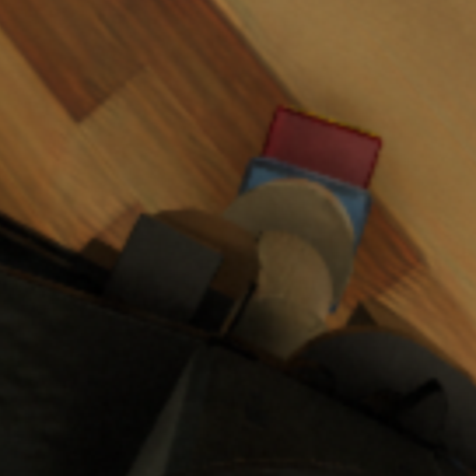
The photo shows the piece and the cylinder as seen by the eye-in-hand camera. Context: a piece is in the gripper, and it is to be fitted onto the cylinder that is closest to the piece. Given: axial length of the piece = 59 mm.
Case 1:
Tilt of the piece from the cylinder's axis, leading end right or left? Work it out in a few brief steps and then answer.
Leading end at [270, 290]
30 mm back along its center line: [270, 328]
If it were straight, that would be at [255, 315]
The difference has a component of 14.5 px right
At about 5.85 px/mm, that's 14.5 / 5.85 = 2.5 mm
Its back end leans asin(2.5 / 30) = 5° that way, so its leading end points left
Answer: Left
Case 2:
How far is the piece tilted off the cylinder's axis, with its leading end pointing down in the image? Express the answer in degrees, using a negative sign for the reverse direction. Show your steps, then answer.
Leading end at [270, 290]
30 mm back along its center line: [270, 328]
If it were straight, that would be at [255, 315]
The difference has a component of 12.8 px down in the image
At about 5.77 px/mm, that's 12.8 / 5.77 = 2.2 mm
Its back end leans asin(2.2 / 30) = 4° that way, so its leading end points up in the image
Answer: -4
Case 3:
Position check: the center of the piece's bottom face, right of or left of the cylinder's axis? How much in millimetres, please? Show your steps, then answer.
Leading end at [270, 290], cylinder at [281, 254]
Gap along the axis ≈ 3.4 mm
Pushed straight on, it lands at [271, 288]
Its miss has a component of 9.5 px left
Scale that way ≈ 4.93 px/mm
Offset = 9.5 / 4.93 = 1.9 mm
Answer: Left, 1.9 mm
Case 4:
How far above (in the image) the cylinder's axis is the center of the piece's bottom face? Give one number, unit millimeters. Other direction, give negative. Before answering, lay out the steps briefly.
Leading end at [270, 290], cylinder at [281, 254]
Gap along the axis ≈ 3.4 mm
Pushed straight on, it lands at [271, 288]
Its miss has a component of 33.4 px down in the image
Scale that way ≈ 4.9 px/mm
Offset = 33.4 / 4.9 = 6.8 mm
Answer: -6.8
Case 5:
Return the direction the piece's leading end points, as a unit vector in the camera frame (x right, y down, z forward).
[0.04, -0.14, 0.99]
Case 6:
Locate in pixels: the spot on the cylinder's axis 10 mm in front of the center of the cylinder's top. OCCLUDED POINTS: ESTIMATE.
[277, 260]
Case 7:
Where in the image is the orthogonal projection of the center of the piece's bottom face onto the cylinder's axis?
[280, 256]
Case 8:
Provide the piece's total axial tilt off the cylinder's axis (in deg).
6°
